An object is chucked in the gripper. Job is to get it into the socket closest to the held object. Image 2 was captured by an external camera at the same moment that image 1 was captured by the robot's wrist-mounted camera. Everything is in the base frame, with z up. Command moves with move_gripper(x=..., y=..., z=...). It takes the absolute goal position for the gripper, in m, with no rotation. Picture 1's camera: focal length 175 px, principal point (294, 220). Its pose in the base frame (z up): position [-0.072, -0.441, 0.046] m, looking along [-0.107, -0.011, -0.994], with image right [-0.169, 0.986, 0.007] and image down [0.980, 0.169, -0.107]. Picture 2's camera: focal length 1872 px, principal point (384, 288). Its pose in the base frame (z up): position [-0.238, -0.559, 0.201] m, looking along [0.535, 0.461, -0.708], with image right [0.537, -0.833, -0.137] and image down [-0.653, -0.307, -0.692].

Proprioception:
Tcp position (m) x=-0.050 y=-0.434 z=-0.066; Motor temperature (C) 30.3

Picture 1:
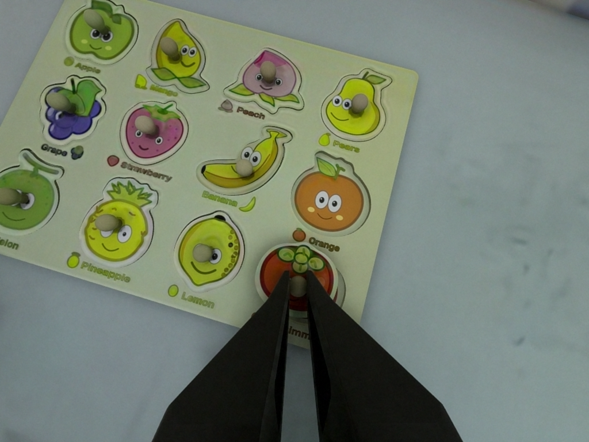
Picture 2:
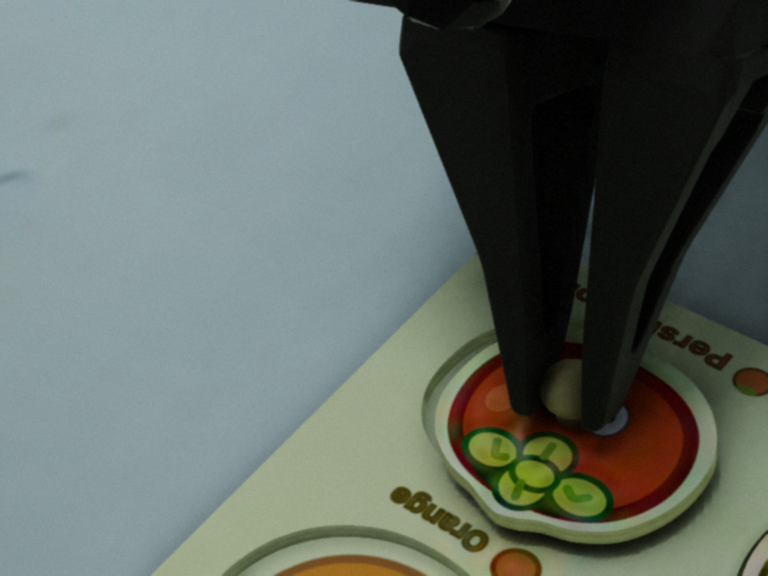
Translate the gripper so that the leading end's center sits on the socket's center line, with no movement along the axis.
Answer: move_gripper(x=-0.042, y=-0.425, z=-0.066)
